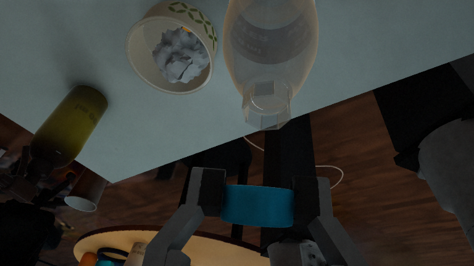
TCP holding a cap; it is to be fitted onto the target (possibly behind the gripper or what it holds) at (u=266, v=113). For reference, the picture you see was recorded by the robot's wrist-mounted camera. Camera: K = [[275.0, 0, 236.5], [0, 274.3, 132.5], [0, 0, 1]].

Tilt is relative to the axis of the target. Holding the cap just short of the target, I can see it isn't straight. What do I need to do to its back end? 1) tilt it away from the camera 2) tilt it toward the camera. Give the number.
2
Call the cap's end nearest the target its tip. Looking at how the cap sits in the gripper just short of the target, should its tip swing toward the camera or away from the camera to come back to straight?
Its tip should swing 29° away from the camera.
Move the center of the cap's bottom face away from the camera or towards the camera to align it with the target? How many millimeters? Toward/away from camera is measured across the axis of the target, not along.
towards, 10.1 mm
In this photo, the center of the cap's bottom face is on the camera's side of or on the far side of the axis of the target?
far side
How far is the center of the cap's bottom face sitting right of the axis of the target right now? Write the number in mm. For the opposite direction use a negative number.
-2.2
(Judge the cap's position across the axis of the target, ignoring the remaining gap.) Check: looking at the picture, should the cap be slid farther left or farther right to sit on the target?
Farther right
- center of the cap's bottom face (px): (258, 187)
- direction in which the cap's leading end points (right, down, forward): [0.08, -0.97, 0.23]
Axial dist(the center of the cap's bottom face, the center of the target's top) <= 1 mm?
no
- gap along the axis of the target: 37.0 mm
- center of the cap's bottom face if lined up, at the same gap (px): (264, 174)
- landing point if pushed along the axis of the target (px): (261, 127)
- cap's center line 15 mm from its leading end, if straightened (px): (256, 219)
